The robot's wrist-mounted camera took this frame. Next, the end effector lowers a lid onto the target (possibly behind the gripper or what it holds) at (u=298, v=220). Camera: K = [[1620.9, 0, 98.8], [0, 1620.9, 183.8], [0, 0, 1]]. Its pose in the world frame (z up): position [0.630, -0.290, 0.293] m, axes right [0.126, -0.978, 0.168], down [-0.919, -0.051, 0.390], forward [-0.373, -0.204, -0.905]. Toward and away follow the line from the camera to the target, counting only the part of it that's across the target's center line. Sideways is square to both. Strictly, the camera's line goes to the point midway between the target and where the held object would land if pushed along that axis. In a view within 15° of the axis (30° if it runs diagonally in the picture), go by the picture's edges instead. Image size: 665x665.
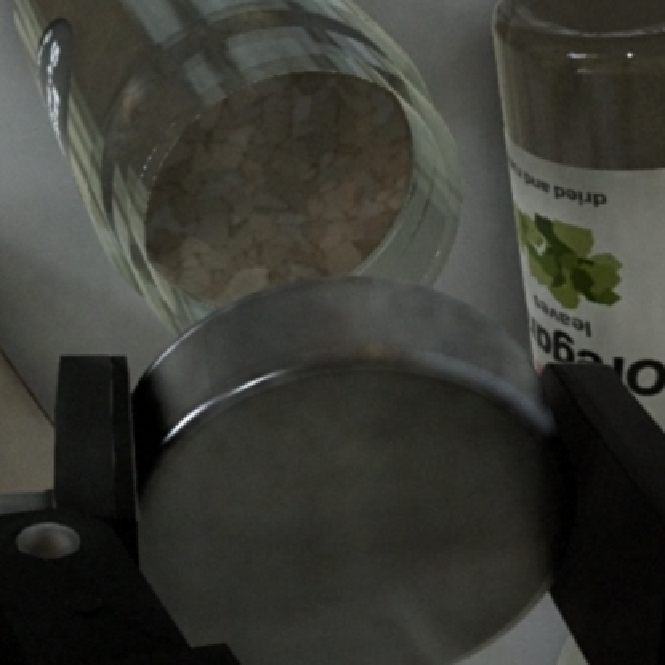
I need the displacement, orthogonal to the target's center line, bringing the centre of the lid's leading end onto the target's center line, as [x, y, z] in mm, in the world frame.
[16.3, -0.1, 0.0]
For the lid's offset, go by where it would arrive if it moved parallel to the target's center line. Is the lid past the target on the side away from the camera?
Yes
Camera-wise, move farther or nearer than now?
Nearer
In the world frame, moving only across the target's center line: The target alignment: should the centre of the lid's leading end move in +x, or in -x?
+x
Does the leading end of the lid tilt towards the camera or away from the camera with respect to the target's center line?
towards
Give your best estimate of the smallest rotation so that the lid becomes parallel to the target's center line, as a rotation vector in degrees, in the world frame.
[7, 9, 0]
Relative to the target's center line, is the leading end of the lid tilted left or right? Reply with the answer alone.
right
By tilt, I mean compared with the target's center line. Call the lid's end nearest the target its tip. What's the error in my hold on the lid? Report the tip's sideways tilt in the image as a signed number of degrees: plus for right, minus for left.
11°
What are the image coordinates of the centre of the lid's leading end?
[331, 450]
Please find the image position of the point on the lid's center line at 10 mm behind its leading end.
[345, 518]
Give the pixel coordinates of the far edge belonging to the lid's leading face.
[419, 585]
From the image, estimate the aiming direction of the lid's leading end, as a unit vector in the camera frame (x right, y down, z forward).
[-0.02, -0.52, 0.85]
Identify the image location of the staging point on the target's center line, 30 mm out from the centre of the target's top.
[386, 349]
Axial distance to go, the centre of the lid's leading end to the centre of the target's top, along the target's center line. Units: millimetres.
22 mm
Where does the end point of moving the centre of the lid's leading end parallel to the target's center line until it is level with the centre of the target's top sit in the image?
[274, 347]
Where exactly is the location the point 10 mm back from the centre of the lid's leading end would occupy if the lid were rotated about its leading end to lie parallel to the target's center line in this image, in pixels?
[361, 505]
